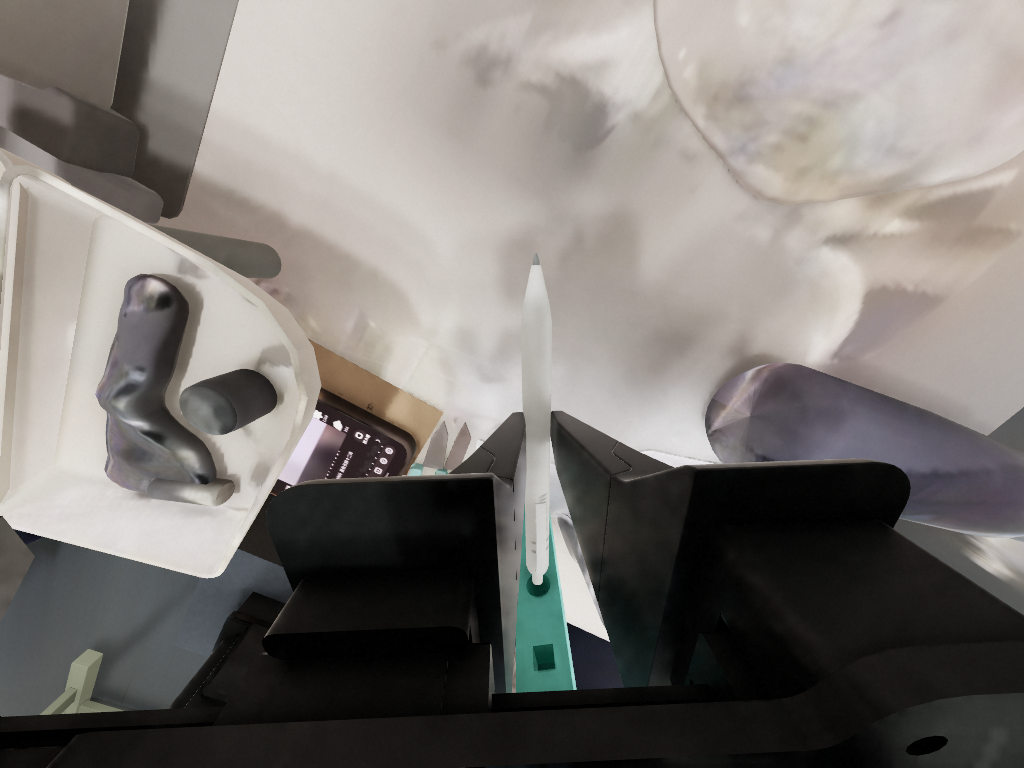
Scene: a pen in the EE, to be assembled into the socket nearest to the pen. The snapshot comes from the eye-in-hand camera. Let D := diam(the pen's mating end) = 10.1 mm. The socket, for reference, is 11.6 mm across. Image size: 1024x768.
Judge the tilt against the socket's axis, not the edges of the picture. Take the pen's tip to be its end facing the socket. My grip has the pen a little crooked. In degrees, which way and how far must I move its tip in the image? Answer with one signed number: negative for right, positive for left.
-10°
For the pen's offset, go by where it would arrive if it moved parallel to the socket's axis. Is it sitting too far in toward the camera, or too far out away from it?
Too far in toward the camera
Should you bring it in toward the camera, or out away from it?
Out away from it
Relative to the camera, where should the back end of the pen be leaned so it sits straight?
Away from the camera
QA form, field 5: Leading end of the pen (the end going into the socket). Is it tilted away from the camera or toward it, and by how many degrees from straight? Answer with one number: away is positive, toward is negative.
3°
